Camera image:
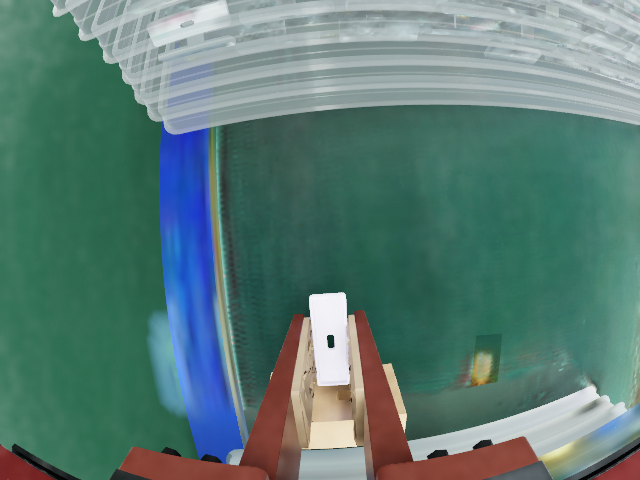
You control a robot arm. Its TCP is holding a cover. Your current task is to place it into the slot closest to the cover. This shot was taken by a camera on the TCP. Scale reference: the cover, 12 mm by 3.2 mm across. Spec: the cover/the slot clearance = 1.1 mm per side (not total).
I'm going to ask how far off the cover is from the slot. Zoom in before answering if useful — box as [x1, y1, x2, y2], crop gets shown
[270, 280, 450, 460]
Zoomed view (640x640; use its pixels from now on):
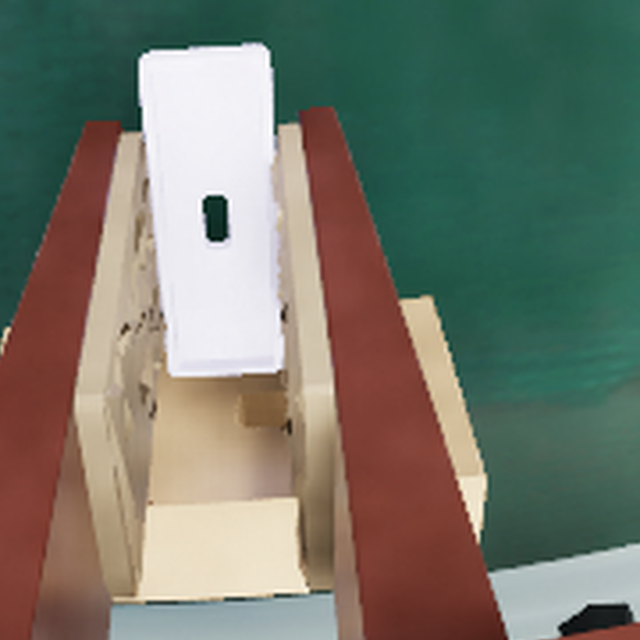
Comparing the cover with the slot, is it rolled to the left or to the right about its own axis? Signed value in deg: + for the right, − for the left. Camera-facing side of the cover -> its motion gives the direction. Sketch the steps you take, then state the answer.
Across its leading end, its midline runs from [169, 369] to [284, 363]
Matched to the slot, that would run from [169, 370] to [284, 363]
So it's rolled about 1° to the left
=> -1
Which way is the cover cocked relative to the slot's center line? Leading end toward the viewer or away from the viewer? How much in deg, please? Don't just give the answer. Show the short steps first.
If it were straight, the cover would be seen about 48° from end-on
It's seen about 53° from end-on
Its tail end leans 53 - 48 = 5° away from the viewer, so its leading end points toward the viewer
=> Toward, 5°
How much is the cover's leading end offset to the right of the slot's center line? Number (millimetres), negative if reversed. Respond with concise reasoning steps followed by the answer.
Leading end at [227, 367], slot at [302, 405]
Gap along the axis ≈ 7.0 mm
Pushed straight in, it lands at [231, 413]
Its miss has a component of 71.8 px to the left
Scale that way ≈ 9.29 px/mm
Offset = 71.8 / 9.29 = 7.7 mm
=> -7.7
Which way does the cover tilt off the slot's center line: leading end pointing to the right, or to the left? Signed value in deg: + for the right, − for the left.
-1
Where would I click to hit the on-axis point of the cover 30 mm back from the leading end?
[208, 112]
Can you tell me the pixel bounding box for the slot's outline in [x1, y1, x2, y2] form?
[236, 382, 371, 428]
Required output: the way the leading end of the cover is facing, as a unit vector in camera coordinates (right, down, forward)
[0.08, 0.98, 0.19]
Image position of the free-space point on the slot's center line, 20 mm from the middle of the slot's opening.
[296, 263]
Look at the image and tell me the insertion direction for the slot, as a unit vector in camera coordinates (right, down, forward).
[0.09, 0.96, 0.26]
